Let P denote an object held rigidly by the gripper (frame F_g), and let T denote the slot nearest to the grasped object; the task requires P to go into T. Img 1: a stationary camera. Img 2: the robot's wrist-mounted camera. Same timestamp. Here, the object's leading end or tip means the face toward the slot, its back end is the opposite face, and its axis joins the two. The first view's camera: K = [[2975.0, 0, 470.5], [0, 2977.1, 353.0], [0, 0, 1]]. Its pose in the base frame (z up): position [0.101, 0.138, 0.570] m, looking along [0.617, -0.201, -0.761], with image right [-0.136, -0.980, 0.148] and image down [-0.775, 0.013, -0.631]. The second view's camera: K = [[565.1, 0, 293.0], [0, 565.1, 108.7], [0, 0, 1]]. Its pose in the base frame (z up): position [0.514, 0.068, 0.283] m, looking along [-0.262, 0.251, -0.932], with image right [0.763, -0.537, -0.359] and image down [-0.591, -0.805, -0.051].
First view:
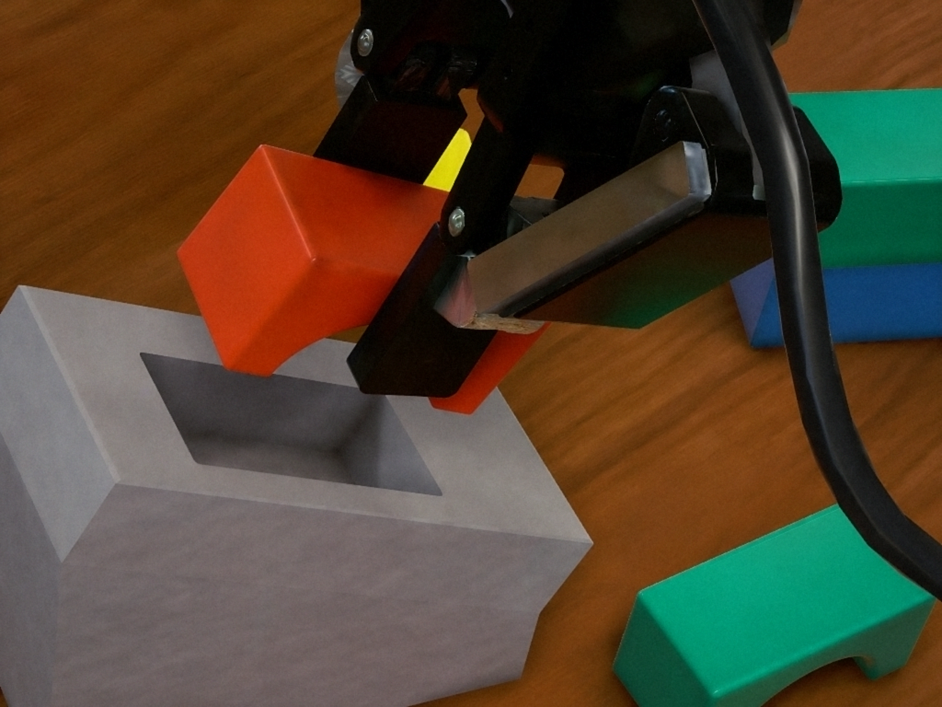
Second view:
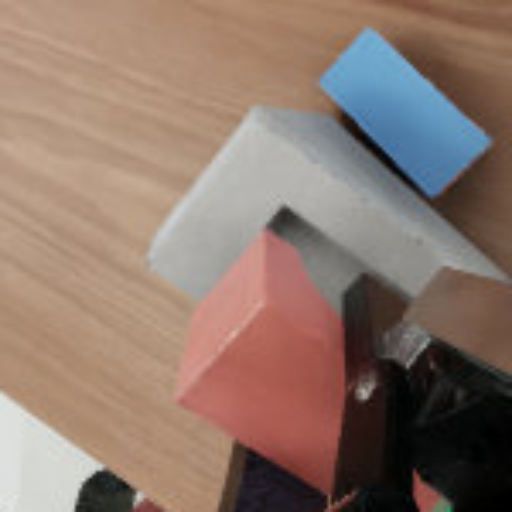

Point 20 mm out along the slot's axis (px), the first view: (347, 350)
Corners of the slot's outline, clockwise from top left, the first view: (137, 351), (383, 391), (444, 497), (195, 463)
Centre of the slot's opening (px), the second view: (333, 302)
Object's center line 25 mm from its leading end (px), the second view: (333, 412)
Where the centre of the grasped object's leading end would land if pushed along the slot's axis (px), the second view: (312, 290)
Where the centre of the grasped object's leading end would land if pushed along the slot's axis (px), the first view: (265, 423)
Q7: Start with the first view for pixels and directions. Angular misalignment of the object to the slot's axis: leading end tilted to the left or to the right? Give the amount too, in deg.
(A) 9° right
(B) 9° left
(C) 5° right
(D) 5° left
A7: D
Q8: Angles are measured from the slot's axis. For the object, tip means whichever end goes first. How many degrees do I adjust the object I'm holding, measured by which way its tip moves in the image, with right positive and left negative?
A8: 5°
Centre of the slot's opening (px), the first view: (294, 425)
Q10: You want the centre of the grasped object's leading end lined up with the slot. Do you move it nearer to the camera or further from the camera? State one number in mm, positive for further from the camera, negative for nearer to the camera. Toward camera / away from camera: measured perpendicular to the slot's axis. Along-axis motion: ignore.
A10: +5.5
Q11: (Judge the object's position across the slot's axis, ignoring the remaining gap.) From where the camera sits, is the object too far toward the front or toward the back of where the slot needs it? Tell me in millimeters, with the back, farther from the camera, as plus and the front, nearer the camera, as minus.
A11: -5.5 mm
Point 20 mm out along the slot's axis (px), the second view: (345, 342)
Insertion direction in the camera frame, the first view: [-0.53, 0.72, 0.45]
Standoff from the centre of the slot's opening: 22.6 mm
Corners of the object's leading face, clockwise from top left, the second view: (265, 225), (449, 356), (374, 431), (191, 311)
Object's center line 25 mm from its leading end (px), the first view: (401, 246)
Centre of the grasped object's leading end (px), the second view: (323, 334)
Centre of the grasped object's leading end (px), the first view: (325, 336)
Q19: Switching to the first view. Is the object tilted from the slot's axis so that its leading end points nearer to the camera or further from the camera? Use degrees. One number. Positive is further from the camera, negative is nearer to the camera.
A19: +3
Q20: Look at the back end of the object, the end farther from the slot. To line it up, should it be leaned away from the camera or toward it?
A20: Away
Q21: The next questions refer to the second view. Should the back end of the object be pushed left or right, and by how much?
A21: Right, 4°
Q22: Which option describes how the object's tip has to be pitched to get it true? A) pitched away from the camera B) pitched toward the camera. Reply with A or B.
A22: A
